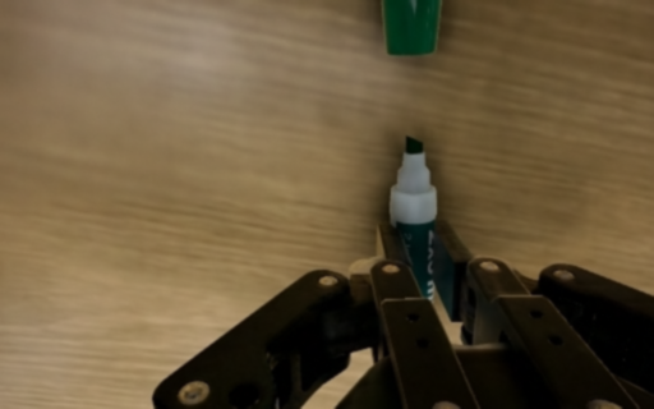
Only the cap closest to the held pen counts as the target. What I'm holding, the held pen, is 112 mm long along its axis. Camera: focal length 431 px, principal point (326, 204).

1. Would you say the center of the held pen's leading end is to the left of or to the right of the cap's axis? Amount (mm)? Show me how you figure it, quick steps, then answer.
Leading end at (411, 135), cap at (410, 52)
Gap along the axis ≈ 27.9 mm
Pushed straight in, it lands at (413, 51)
Its miss has a component of 2.2 px right
Scale that way ≈ 3.18 px/mm
Offset = 2.2 / 3.18 = 0.7 mm
So: 0.7 mm right
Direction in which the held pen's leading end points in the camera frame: [-0.05, -0.94, -0.33]
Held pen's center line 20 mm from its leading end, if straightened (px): (411, 188)
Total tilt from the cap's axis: 6°
